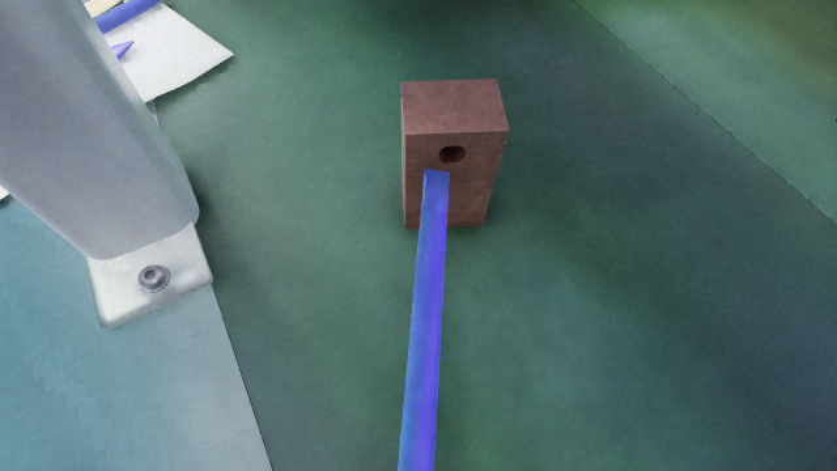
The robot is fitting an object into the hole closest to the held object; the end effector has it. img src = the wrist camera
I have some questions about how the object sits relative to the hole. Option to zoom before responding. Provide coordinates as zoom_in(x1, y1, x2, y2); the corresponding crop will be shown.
zoom_in(350, 110, 490, 250)
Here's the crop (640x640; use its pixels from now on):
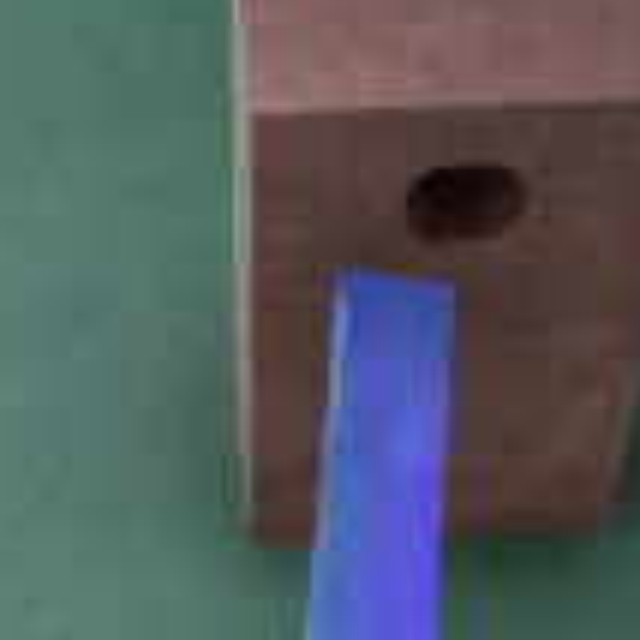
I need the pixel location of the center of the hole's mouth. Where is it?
(464,204)
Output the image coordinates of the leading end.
(395,279)
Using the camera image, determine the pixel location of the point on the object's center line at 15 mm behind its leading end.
(383,447)
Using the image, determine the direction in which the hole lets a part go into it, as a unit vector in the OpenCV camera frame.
[-0.07, -0.86, 0.51]
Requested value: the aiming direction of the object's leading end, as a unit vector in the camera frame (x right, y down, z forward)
[0.08, -0.85, 0.52]
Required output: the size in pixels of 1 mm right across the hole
13.4
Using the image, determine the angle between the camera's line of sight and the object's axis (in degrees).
50
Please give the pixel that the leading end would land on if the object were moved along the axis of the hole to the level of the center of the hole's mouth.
(386,206)
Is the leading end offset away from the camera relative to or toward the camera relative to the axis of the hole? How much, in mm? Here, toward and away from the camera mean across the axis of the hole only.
1 mm toward
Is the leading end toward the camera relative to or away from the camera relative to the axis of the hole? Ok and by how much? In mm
1 mm toward
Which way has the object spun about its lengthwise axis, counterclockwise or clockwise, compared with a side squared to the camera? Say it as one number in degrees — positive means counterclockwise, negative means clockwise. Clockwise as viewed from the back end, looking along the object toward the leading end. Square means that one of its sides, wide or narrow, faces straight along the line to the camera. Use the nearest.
-8
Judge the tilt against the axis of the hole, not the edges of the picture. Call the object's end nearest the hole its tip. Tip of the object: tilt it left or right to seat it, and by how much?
Left by 8°
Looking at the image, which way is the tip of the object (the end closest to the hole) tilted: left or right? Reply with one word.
right
